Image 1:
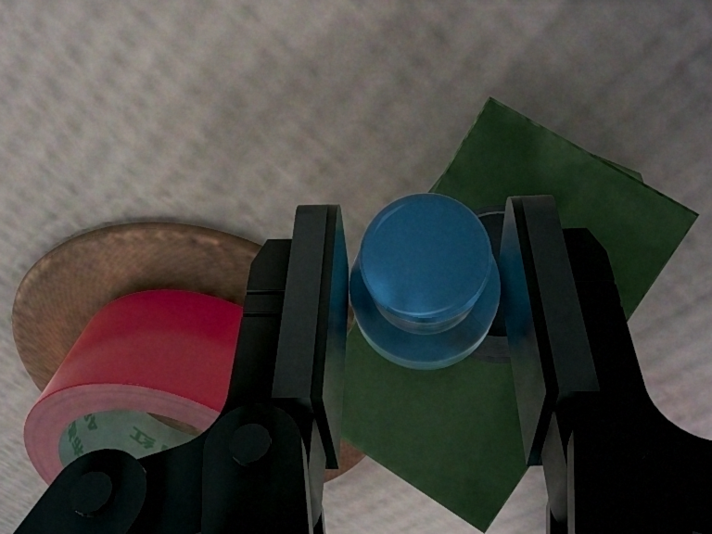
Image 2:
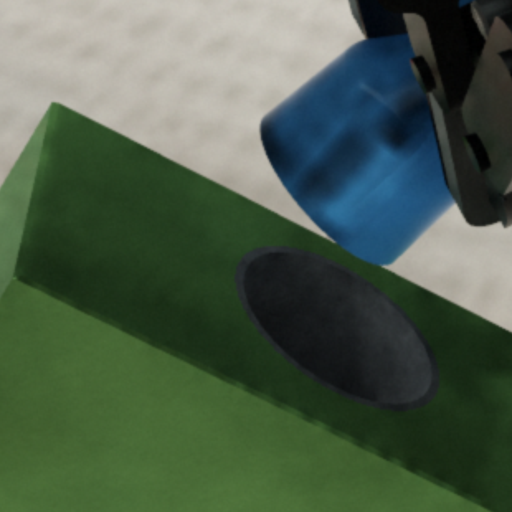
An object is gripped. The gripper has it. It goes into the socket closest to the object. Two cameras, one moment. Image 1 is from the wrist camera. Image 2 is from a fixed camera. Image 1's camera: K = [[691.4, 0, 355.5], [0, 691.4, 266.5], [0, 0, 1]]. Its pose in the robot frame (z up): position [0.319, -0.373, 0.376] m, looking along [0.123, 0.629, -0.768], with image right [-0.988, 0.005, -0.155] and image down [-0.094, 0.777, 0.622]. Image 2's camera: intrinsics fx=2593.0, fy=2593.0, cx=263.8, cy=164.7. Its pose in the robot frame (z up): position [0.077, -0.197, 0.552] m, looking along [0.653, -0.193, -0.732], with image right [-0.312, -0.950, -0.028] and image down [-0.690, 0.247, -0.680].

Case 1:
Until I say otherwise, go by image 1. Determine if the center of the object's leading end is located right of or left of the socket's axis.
Left
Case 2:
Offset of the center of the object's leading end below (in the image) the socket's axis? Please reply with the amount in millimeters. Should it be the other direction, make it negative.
2
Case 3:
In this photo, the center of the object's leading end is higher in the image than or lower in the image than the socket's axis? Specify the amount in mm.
Lower, 2 mm
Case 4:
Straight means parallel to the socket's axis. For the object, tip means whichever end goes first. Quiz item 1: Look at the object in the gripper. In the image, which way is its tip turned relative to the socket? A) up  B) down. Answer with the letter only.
B
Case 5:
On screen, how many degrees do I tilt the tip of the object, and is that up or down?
14°, up
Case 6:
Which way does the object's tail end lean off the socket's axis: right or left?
Right
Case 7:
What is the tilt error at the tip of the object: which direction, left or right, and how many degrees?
Left, 6°
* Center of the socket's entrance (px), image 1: (500, 284)
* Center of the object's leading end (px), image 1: (423, 298)
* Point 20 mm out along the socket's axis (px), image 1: (500, 293)
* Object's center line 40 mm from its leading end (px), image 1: (424, 263)
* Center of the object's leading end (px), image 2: (328, 189)
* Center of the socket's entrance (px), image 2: (338, 326)
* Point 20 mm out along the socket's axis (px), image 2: (409, 225)
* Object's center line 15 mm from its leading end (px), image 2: (401, 125)
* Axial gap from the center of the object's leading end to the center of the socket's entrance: 13 mm
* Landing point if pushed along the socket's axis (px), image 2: (284, 254)
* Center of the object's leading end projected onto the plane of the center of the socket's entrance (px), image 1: (429, 292)
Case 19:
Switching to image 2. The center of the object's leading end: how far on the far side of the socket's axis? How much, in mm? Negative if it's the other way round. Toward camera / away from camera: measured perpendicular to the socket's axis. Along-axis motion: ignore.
9
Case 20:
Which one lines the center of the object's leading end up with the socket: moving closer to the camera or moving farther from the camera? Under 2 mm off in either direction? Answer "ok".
Closer
